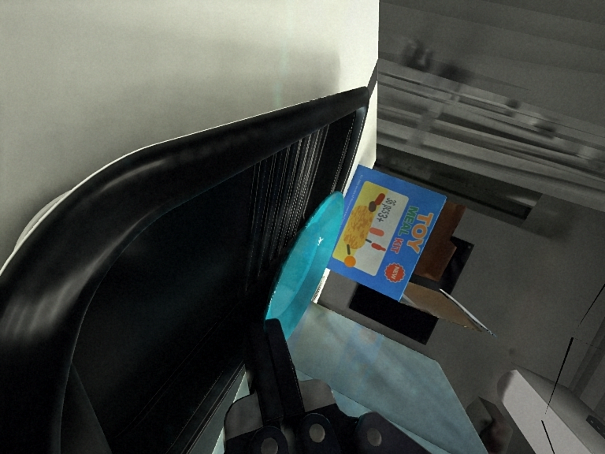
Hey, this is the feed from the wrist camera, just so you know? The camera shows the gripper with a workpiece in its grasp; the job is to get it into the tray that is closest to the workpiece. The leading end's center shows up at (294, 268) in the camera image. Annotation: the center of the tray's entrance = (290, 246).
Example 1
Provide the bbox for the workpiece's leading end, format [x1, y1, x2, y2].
[263, 215, 319, 321]
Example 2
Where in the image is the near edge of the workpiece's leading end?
(278, 262)
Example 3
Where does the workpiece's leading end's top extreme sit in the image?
(318, 217)
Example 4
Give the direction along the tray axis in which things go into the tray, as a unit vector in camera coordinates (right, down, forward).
[-0.90, -0.38, 0.22]
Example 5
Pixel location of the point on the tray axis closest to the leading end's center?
(300, 250)
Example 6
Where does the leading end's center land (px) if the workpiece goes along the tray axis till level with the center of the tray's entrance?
(285, 263)
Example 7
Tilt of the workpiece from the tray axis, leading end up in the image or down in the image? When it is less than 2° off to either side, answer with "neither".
neither
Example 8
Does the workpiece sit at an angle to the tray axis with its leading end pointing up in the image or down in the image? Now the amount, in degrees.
up, 1°
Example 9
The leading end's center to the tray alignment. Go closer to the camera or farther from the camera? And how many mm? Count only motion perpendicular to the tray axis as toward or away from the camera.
Unclear from this view: probably between 12 mm closer and 1 mm closer. I'd look again from closer, or from another side.
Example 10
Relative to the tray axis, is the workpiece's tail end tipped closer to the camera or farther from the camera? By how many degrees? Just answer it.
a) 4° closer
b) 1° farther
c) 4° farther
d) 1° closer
a
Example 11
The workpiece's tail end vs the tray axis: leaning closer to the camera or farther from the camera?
closer
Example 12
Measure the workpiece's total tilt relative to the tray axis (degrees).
4°
